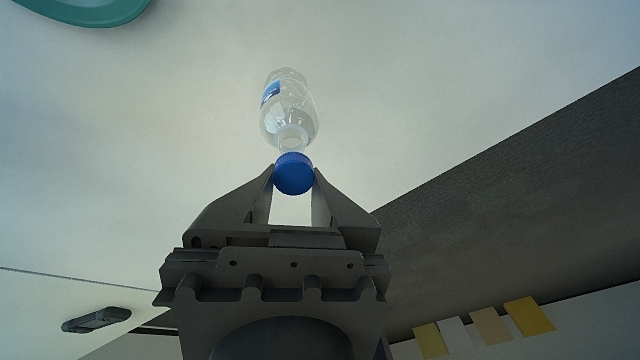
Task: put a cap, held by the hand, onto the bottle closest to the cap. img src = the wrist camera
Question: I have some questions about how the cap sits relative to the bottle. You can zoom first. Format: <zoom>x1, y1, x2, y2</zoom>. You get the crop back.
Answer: <zoom>260, 110, 360, 210</zoom>
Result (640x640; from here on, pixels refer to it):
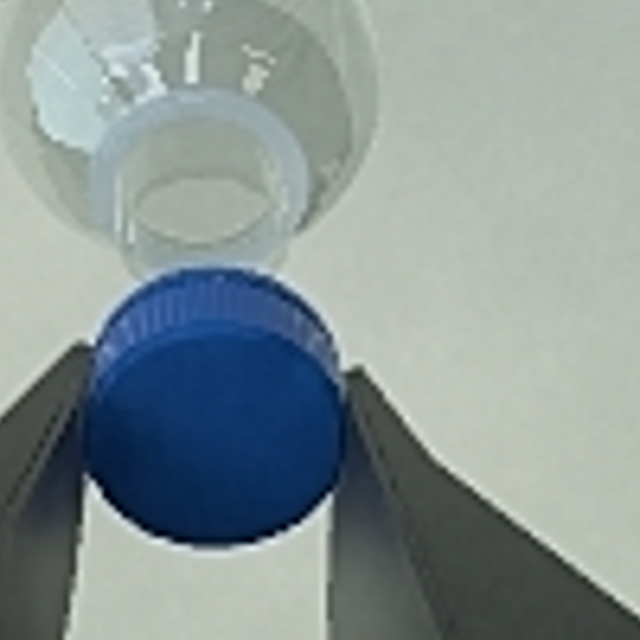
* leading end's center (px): [216, 380]
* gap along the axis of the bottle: 32 mm
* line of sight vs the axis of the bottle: 35°
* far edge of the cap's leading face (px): [224, 484]
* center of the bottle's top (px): [204, 239]
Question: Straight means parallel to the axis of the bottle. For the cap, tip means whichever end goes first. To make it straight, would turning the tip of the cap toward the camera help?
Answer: Yes
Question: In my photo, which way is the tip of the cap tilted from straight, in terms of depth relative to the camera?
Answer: Away from the camera
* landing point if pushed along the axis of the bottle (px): [203, 226]
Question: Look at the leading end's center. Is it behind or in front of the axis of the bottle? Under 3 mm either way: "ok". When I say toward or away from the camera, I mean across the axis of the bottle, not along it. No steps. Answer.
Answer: ok
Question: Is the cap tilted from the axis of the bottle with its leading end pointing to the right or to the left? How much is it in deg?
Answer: right, 2°
